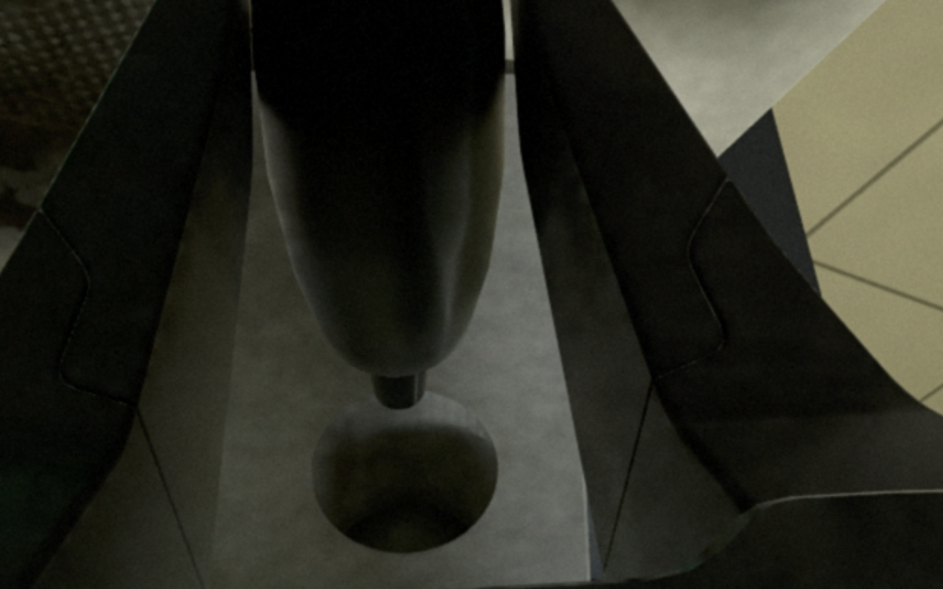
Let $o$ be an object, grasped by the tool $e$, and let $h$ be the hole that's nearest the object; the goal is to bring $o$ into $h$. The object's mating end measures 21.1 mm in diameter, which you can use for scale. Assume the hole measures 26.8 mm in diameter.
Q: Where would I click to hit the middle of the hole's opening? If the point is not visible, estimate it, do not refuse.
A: (404, 468)
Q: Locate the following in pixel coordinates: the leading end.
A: (399, 384)
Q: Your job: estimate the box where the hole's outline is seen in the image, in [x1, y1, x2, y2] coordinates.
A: [311, 389, 498, 553]
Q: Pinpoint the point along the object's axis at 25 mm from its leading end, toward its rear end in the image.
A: (394, 307)
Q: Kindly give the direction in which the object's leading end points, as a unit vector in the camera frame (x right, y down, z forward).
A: [-0.03, 0.47, 0.88]
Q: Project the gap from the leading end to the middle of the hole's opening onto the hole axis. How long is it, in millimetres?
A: 18.6 mm
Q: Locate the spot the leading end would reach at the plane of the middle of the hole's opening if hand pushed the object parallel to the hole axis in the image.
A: (402, 455)
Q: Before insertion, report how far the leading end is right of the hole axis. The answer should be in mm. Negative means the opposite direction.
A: -0.3
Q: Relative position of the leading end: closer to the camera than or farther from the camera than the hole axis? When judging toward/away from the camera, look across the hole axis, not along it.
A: Farther
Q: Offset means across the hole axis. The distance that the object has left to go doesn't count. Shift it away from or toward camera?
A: Toward
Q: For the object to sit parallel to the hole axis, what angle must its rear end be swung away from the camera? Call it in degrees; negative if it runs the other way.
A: +11
